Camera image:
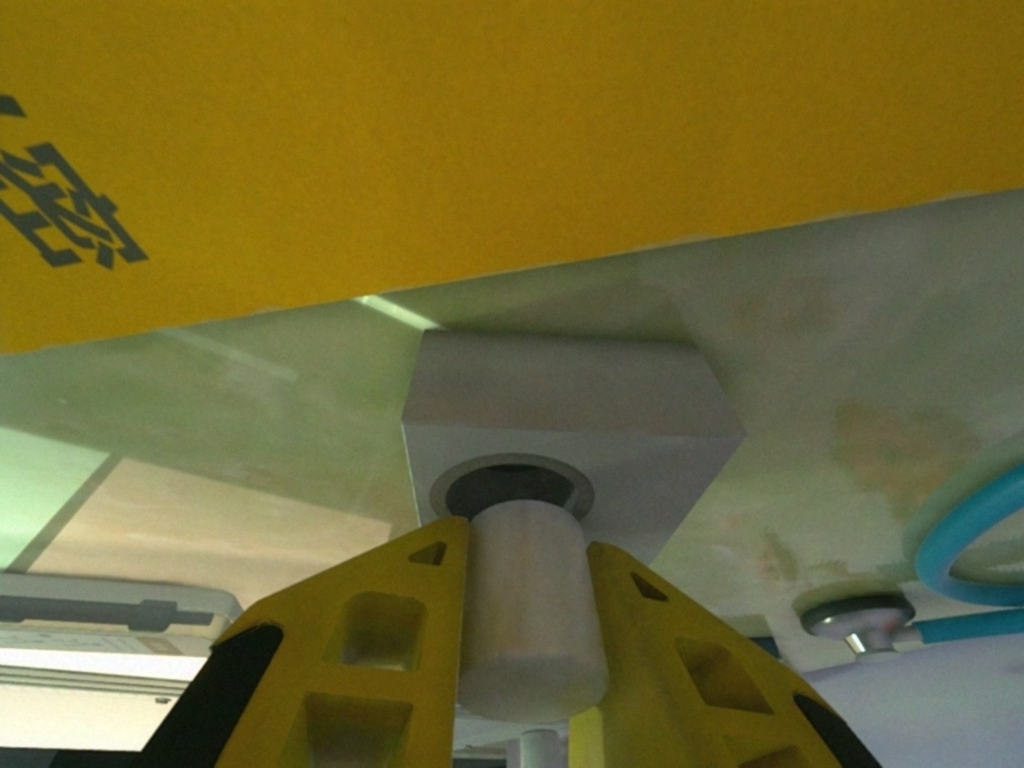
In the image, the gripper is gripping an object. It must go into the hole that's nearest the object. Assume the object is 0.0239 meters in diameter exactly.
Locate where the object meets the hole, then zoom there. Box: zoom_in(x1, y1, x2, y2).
zoom_in(320, 378, 710, 768)
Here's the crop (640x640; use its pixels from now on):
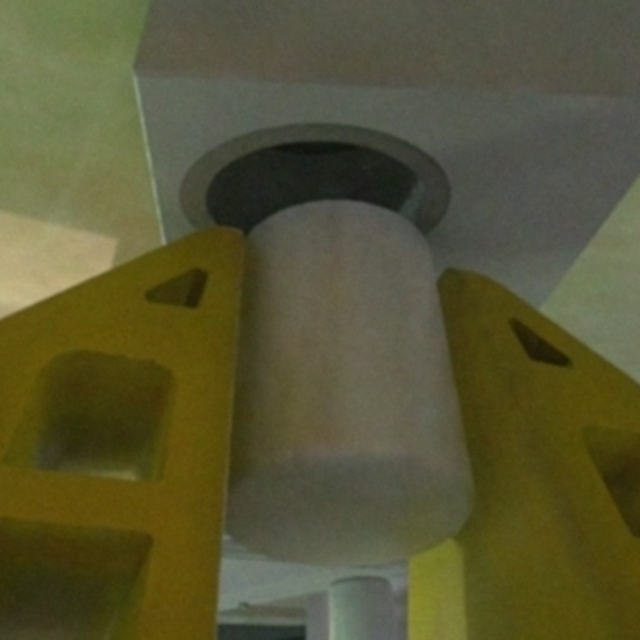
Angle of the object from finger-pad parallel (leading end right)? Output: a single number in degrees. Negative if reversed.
0
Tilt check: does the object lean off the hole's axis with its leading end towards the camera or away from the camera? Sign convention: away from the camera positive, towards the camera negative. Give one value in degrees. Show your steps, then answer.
If it were straight, the object would be seen about 65° from end-on
It's seen about 54° from end-on
Its rear end leans 65 - 54 = 11° towards the camera, so its leading end points away from the camera
Final answer: +11
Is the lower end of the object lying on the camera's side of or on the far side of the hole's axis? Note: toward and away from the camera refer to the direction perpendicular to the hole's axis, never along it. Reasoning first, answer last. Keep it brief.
Leading end at [333, 267], hole at [315, 204]
Gap along the axis ≈ 3.1 mm
Pushed straight in, it lands at [333, 243]
Its miss has a component of 38.7 px away from the camera
Scale that way ≈ 4.1 px/mm
Offset = 38.7 / 4.1 = 9.4 mm
Final answer: far side
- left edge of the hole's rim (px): [206, 206]
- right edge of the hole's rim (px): [424, 202]
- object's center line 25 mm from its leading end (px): [342, 506]
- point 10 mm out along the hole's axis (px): [316, 290]
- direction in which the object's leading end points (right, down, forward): [-0.01, -0.53, 0.85]
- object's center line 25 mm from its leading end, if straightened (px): [341, 522]
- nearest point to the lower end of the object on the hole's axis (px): [315, 229]
